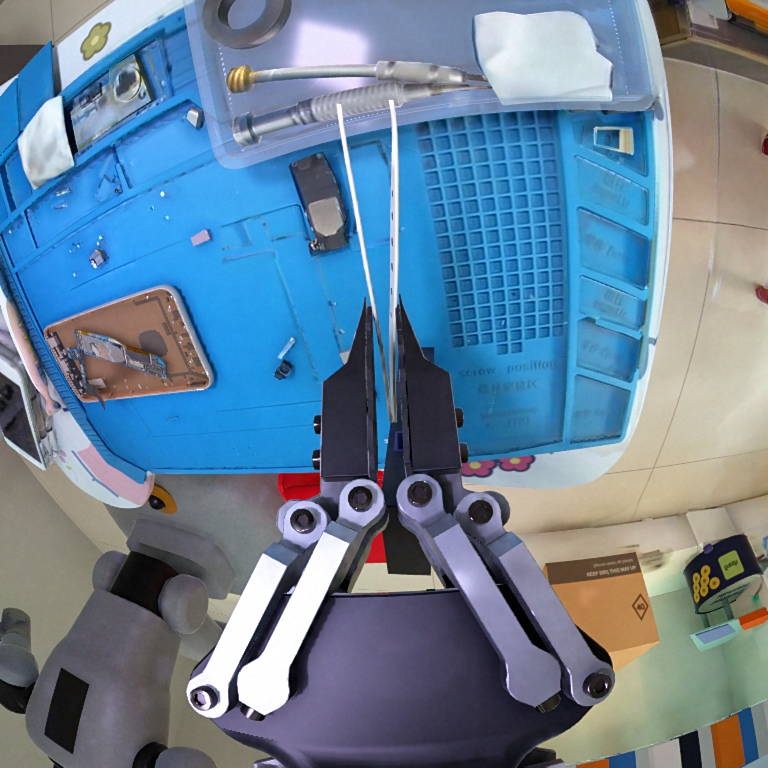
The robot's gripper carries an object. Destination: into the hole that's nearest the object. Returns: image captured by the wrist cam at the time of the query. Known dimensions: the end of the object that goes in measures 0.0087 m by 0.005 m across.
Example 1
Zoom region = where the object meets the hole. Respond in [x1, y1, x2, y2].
[340, 330, 470, 460]
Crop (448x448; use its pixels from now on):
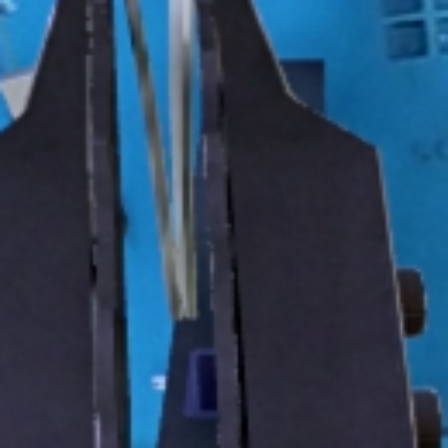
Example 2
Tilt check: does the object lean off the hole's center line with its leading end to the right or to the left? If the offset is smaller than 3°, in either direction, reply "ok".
ok
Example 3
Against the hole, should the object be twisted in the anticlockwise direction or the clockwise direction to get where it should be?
clockwise
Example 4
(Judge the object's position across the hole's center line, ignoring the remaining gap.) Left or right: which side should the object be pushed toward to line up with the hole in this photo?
right
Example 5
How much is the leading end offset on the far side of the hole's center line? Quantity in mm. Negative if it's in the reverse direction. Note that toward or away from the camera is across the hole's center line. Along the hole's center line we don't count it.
1.5
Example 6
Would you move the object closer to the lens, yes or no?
Yes
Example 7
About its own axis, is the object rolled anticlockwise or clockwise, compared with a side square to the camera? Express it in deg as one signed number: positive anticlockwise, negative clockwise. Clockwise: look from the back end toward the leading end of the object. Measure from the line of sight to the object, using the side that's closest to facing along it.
4
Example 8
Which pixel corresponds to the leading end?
(180, 298)
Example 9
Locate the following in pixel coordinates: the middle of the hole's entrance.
(217, 382)
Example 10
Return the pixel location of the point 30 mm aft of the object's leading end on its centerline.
(162, 61)
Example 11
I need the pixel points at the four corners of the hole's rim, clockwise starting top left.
(196, 355), (244, 355), (240, 411), (189, 410)
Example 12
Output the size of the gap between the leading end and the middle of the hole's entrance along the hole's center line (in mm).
11.7 mm
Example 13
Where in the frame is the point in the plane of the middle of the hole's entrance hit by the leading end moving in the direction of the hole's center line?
(185, 375)
